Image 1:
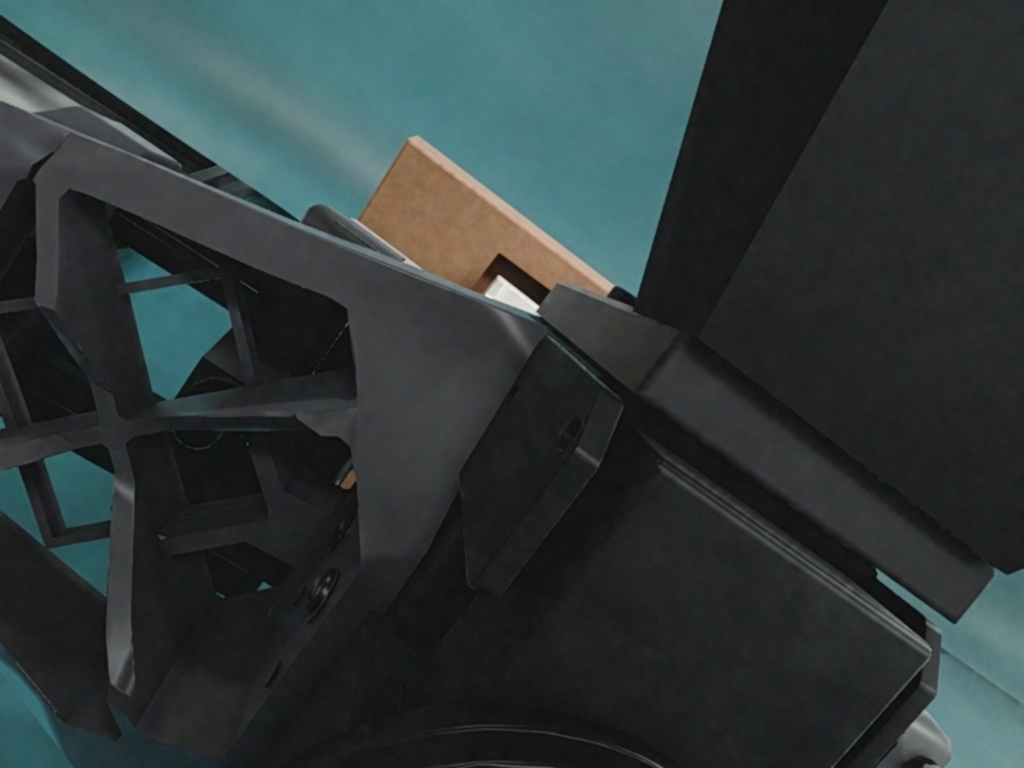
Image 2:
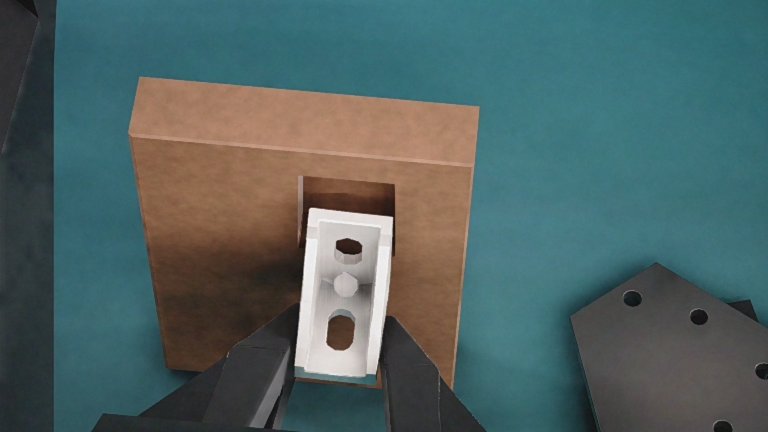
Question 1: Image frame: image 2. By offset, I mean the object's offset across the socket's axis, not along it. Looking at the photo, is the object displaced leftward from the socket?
No
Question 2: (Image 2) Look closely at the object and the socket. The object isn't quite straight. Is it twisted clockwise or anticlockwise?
clockwise
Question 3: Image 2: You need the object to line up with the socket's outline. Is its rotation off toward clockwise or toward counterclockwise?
It's off toward clockwise.
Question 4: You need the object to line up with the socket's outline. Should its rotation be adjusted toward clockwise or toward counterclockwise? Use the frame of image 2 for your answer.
It should be adjusted toward counterclockwise.
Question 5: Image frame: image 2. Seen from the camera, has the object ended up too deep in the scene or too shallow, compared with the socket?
Too deep
